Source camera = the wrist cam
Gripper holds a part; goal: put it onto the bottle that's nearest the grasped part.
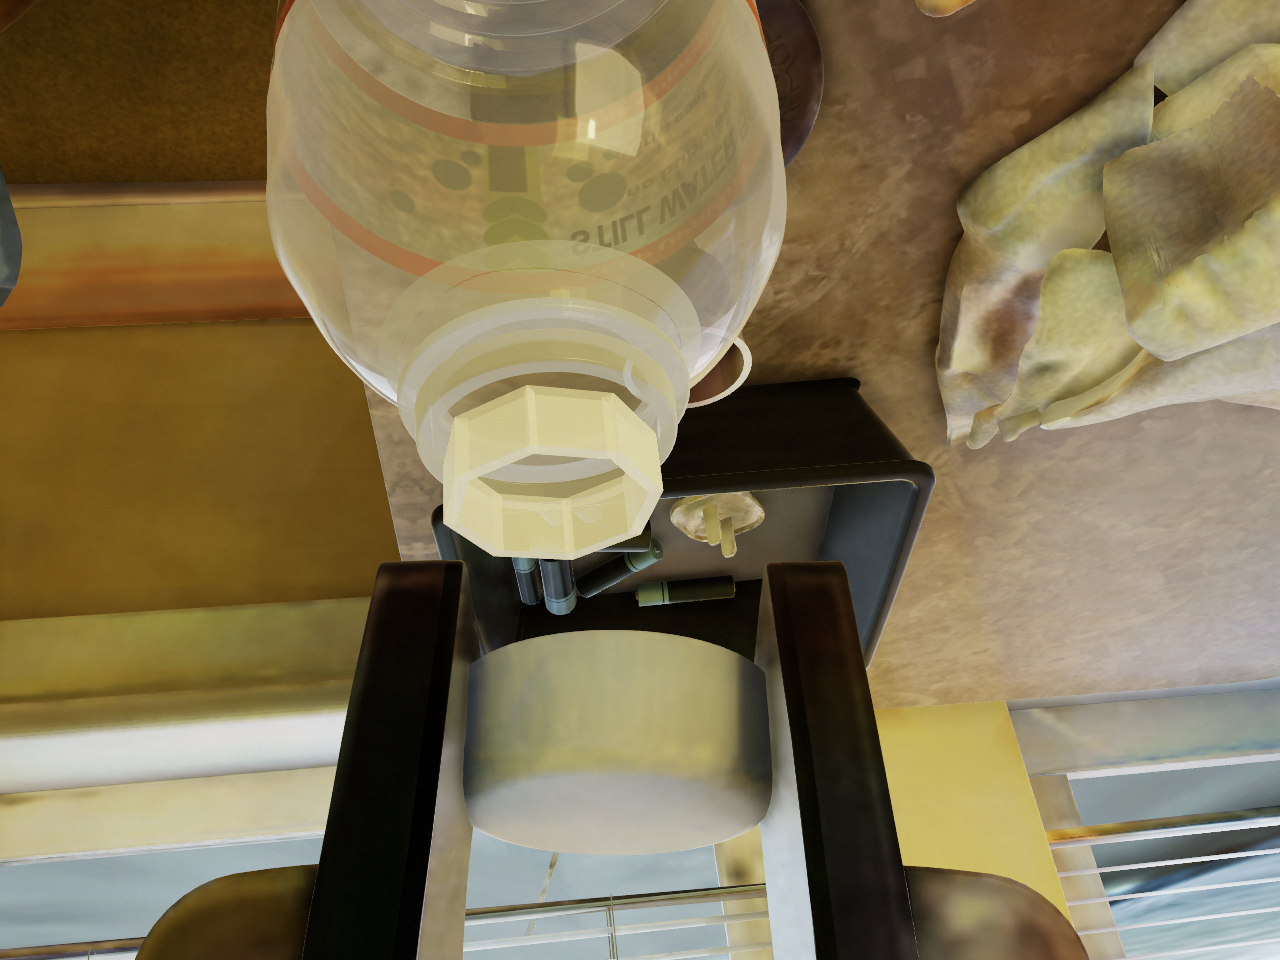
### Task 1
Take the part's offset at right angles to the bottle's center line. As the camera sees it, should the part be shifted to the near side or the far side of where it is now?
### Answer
the far side

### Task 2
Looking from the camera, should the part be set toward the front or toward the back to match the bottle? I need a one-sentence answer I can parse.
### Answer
It should be set toward the back.

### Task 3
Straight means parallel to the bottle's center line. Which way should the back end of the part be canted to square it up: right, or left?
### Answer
It should be canted right.

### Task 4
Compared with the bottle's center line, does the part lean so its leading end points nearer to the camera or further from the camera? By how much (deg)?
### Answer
Nearer, 1°

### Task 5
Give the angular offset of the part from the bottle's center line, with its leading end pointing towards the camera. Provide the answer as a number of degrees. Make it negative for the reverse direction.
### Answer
1

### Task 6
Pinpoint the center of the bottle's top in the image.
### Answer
x=553, y=507

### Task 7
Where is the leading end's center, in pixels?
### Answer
x=614, y=695

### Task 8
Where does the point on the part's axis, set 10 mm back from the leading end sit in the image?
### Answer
x=613, y=806

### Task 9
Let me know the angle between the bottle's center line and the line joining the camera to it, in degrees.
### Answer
58°

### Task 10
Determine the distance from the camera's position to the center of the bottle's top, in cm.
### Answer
12.2 cm

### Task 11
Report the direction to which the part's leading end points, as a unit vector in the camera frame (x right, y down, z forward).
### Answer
[0.00, -0.84, 0.54]

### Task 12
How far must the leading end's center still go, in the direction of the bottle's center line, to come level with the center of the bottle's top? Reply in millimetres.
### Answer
23.4 mm

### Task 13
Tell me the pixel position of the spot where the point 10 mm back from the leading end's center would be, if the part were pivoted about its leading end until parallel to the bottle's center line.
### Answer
x=624, y=805

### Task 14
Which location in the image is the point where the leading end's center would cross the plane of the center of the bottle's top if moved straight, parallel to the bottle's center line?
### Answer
x=594, y=476

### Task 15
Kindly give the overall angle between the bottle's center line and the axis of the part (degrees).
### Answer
5°
